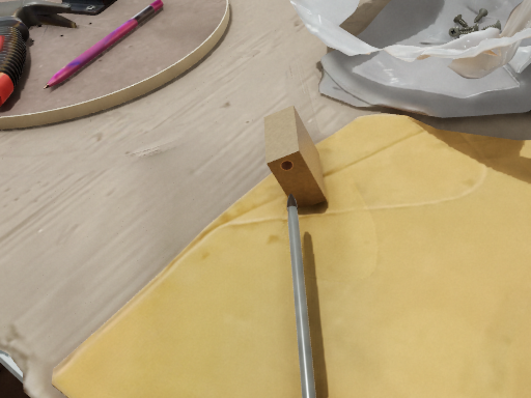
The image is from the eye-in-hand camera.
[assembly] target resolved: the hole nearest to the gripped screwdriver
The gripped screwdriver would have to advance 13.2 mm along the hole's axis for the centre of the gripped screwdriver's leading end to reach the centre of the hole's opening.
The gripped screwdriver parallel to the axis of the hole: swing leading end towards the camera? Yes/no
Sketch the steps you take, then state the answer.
If it were straight, the gripped screwdriver would be seen about 43° from end-on
It's seen about 46° from end-on
Its tail end leans 46 - 43 = 3° away from the camera, so its leading end points towards the camera
Answer: no
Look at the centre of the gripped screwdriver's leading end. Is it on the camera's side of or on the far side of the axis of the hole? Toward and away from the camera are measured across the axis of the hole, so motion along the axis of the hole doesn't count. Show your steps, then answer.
Leading end at [290, 194], hole at [286, 165]
Gap along the axis ≈ 13.2 mm
Pushed straight in, it lands at [289, 176]
Its miss has a component of 11.1 px away from the camera
Scale that way ≈ 1.53 px/mm
Offset = 11.1 / 1.53 = 7.3 mm
Answer: far side
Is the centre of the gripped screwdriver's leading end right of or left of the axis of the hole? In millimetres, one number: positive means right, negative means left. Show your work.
Leading end at [290, 194], hole at [286, 165]
Gap along the axis ≈ 13.2 mm
Pushed straight in, it lands at [289, 176]
Its miss has a component of 1.2 px right
Scale that way ≈ 2.02 px/mm
Offset = 1.2 / 2.02 = 0.6 mm
Answer: 0.6
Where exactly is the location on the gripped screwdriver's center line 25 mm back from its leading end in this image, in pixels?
[294, 234]
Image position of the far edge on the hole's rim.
[287, 169]
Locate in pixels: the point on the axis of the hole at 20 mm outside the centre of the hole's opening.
[289, 193]
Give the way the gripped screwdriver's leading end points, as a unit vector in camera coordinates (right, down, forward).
[-0.03, -0.72, 0.69]
